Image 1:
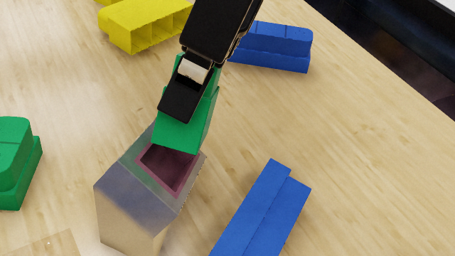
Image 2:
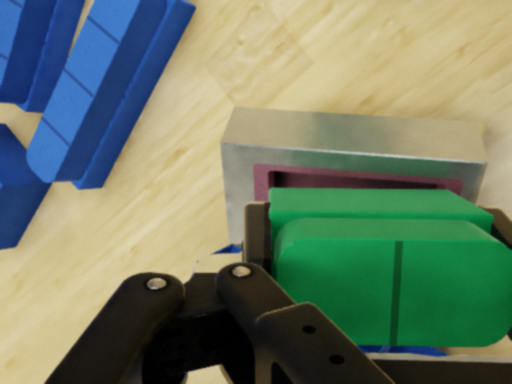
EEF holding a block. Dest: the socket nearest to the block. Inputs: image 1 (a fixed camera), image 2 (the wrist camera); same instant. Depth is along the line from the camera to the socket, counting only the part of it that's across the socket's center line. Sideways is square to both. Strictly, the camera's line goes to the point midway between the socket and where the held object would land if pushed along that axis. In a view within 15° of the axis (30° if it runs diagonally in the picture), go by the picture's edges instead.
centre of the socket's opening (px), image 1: x=170, y=157
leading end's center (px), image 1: x=181, y=137
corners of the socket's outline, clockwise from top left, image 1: x=166, y=126, x=196, y=154, x=175, y=192, x=139, y=160
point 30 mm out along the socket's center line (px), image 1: x=197, y=130
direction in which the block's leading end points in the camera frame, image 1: [-0.26, 0.94, 0.23]
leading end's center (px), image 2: x=357, y=232
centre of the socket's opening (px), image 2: x=351, y=210
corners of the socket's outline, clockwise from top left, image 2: x=268, y=170, x=446, y=184, x=430, y=248, x=269, y=232
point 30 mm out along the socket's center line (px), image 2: x=347, y=268
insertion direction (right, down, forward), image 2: [0.17, -0.63, 0.76]
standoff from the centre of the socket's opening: 16.2 mm
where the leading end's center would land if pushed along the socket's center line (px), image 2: x=358, y=202
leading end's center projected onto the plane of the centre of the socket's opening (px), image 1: x=166, y=151
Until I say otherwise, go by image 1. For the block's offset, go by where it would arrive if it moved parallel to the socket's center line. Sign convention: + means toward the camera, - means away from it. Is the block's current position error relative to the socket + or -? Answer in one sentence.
The error is -.
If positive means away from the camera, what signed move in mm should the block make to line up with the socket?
-2.1 mm
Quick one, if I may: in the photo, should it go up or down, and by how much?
Down, 4.6 mm
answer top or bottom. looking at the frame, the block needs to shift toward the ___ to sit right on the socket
bottom
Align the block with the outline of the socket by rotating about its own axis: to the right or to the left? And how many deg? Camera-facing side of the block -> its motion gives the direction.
left, 1°
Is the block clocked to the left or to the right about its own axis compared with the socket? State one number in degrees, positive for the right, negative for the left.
+1
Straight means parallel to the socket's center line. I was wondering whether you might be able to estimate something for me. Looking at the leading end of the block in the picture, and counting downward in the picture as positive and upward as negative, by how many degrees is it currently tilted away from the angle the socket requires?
+29°
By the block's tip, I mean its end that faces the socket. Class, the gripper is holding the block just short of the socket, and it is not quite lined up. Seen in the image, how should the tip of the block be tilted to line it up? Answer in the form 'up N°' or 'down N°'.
up 29°
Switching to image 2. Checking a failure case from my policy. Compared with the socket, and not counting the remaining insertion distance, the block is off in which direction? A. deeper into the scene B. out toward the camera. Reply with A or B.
B
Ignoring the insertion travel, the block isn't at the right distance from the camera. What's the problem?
It's too close to the camera.
